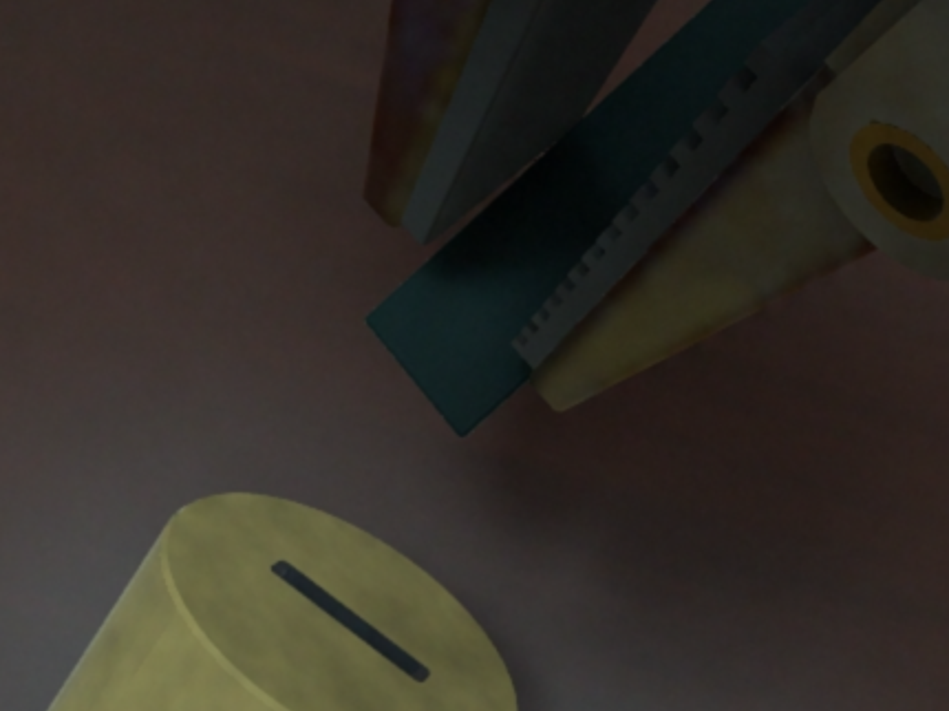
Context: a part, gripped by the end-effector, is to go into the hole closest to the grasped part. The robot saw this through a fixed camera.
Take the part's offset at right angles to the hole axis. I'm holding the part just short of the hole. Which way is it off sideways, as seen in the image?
Left.

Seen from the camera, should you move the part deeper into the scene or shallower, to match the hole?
Deeper

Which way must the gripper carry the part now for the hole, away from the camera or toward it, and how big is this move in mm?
Away from the camera, 2.3 mm.

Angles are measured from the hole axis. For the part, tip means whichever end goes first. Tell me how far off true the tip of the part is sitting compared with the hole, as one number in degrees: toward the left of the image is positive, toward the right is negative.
13.2°

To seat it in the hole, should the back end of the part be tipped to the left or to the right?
left

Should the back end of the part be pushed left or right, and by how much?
Left, 13.2°

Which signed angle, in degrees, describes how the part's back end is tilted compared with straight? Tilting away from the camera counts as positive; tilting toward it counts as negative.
+7.6°
